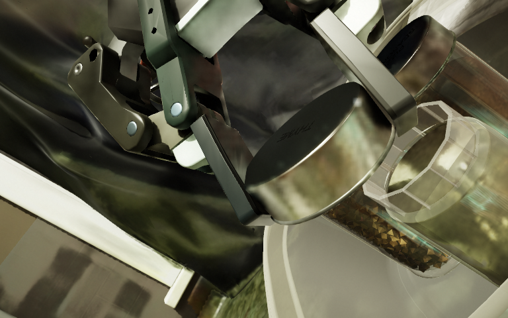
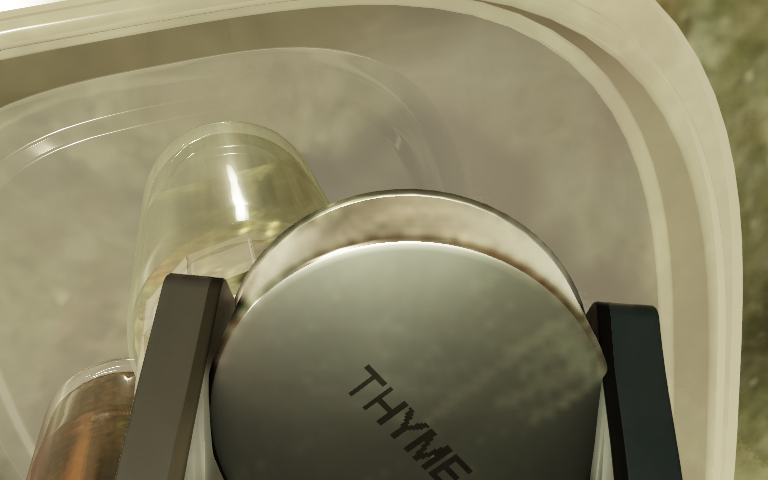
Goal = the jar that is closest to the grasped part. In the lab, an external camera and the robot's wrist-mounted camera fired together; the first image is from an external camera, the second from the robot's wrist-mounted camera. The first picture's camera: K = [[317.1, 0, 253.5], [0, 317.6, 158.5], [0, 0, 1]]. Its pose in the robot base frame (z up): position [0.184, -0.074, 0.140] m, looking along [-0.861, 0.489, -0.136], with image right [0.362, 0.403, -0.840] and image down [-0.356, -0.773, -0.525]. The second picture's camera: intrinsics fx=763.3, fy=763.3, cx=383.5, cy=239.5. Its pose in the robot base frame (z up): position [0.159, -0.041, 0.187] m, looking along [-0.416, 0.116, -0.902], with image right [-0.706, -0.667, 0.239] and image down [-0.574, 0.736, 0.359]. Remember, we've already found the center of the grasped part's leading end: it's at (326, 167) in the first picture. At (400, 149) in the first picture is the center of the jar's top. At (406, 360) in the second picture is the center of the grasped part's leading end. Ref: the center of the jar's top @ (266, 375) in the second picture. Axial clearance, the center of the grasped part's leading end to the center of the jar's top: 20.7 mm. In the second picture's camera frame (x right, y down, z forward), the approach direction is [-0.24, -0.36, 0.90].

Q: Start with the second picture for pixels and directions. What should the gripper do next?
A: Swing the grasped part's back end 14° right and 5° away from the camera, pivoting on its leading end. Shift the grasped part 18.4 mm left and 7.7 mm away from the camera. Then slide it straight on.
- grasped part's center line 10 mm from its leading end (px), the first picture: (305, 143)
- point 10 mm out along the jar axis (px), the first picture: (376, 133)
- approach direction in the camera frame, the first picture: [0.84, 0.52, 0.14]
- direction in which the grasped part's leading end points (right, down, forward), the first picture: [0.68, 0.70, 0.22]
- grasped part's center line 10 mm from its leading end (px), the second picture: (407, 405)
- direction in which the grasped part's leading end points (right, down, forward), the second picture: [0.02, -0.35, 0.94]
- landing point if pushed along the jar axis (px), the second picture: (369, 290)
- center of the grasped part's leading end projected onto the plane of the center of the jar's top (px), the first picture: (381, 202)
